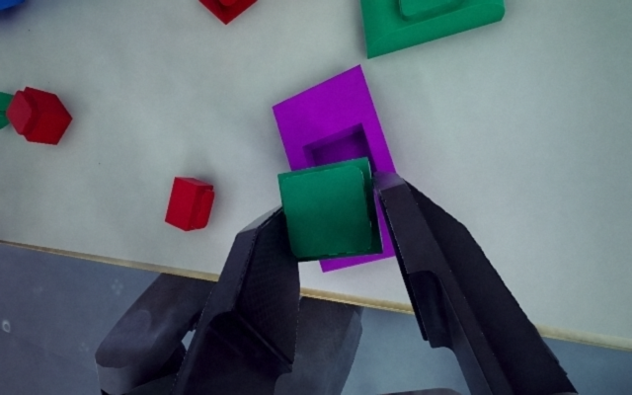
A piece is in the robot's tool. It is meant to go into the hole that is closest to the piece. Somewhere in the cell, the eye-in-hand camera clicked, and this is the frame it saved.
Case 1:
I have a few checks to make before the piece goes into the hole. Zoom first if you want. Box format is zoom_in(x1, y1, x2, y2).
zoom_in(170, 50, 440, 320)
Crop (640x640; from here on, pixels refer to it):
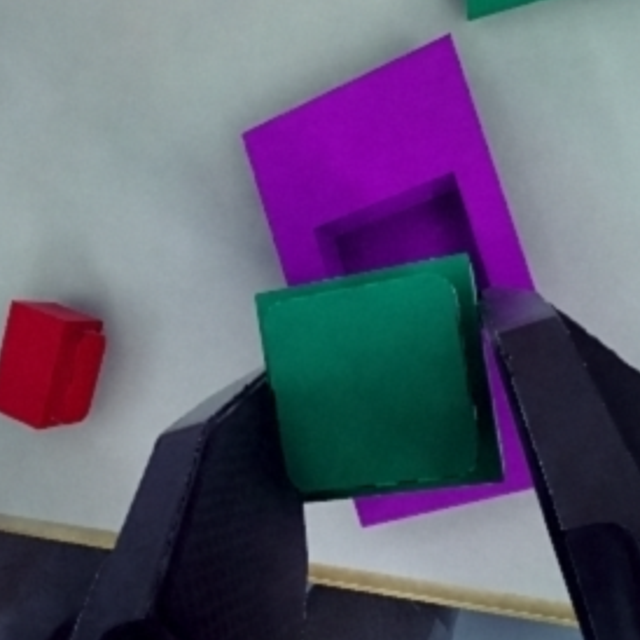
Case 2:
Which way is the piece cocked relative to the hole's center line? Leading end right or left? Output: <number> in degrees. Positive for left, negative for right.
4
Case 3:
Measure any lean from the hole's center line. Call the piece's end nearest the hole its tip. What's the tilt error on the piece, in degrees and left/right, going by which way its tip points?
4° left
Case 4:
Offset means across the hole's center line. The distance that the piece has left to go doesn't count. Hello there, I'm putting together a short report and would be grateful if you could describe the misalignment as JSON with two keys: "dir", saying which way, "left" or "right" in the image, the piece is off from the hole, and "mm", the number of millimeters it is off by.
{"dir": "right", "mm": 4.0}
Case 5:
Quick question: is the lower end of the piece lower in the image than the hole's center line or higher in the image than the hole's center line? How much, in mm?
19.3 mm lower
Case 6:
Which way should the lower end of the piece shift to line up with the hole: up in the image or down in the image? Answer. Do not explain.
Up
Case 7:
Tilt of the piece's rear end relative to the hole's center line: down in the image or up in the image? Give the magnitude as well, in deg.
1 degree up
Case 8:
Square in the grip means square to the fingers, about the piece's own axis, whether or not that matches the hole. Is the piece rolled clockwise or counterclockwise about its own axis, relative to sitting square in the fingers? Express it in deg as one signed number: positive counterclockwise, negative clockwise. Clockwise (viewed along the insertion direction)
-8
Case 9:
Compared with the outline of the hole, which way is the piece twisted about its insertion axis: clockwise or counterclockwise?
It's twisted clockwise.
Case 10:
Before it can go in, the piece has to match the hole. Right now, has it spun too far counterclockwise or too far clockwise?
clockwise
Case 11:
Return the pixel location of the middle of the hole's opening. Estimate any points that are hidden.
(403, 273)
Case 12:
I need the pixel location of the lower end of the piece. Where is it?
(394, 376)
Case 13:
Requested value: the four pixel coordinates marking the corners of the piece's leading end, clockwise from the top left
(294, 302), (472, 268), (503, 456), (321, 477)
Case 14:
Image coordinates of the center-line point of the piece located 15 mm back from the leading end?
(378, 382)
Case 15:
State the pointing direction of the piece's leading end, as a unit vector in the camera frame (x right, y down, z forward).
[0.24, -0.01, 0.97]
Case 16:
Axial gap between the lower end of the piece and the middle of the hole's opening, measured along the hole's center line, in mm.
Hard to tell from nearly end-on: about 13 to 26 mm. A look from the side would settle it.
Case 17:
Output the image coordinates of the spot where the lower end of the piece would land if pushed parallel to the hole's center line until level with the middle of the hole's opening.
(421, 367)
